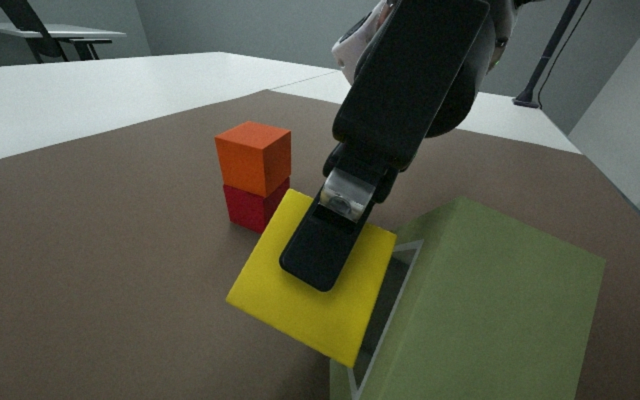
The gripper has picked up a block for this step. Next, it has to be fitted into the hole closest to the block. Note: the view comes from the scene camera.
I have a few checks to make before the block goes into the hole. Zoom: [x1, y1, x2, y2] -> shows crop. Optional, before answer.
[190, 140, 450, 400]
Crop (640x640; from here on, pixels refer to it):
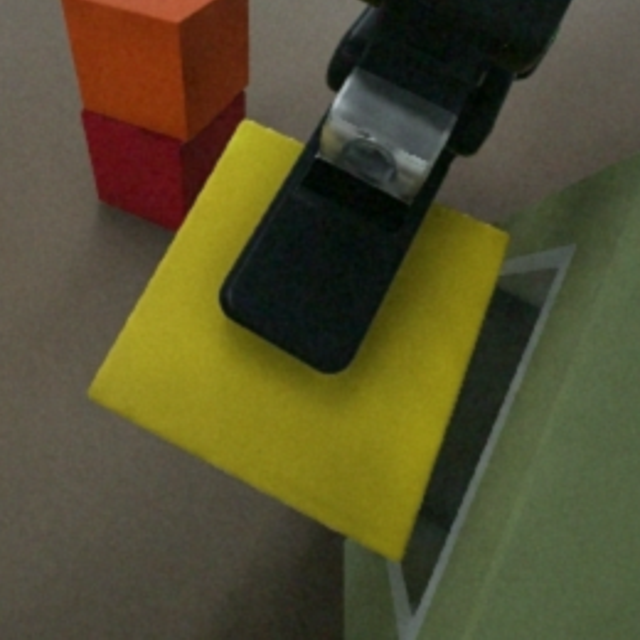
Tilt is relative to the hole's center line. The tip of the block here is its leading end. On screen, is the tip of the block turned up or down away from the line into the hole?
up
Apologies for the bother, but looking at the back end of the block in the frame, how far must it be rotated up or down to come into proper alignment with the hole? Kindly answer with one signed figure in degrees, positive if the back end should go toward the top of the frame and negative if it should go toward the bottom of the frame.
+3°
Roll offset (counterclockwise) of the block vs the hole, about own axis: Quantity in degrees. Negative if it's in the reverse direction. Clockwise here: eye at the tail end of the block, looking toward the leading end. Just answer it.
9
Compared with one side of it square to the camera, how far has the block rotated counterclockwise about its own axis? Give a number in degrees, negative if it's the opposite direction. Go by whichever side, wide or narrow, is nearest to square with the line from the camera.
5
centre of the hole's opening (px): (456, 401)
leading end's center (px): (430, 384)
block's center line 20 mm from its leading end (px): (330, 336)
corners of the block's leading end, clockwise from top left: (445, 283), (514, 234), (401, 567), (365, 499)
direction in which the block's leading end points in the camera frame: [0.91, 0.40, -0.14]
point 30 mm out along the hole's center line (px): (309, 321)
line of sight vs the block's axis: 80°
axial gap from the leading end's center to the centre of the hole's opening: 5 mm
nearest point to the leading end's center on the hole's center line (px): (429, 386)
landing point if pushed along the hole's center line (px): (456, 398)
